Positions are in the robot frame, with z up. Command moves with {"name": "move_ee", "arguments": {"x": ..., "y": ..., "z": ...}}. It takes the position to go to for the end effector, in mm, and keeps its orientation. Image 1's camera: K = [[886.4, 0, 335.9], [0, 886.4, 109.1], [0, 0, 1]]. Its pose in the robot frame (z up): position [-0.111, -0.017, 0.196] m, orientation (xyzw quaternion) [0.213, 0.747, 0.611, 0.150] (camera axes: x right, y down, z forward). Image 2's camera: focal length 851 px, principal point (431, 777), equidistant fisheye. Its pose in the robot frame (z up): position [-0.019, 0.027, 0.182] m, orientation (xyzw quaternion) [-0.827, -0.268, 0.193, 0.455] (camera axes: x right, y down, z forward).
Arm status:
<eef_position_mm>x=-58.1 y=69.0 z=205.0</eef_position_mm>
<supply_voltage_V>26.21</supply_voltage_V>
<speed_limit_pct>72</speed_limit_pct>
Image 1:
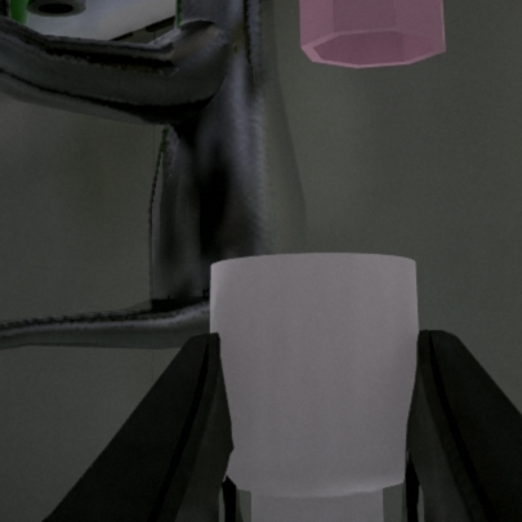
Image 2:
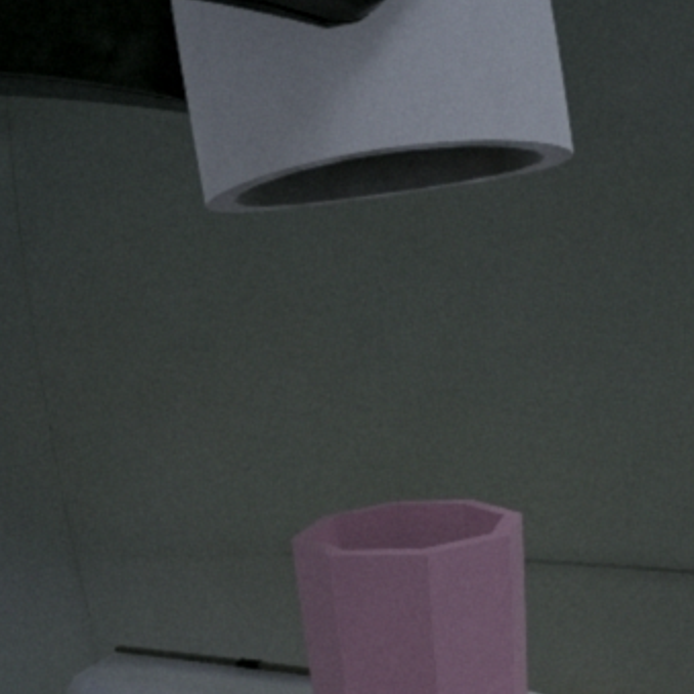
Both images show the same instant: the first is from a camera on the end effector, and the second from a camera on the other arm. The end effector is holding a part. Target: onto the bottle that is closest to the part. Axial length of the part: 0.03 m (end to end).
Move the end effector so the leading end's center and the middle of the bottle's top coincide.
{"name": "move_ee", "arguments": {"x": -64.4, "y": 74.8, "z": 178.7}}

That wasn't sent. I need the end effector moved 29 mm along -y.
{"name": "move_ee", "arguments": {"x": -58.1, "y": 40.0, "z": 205.0}}
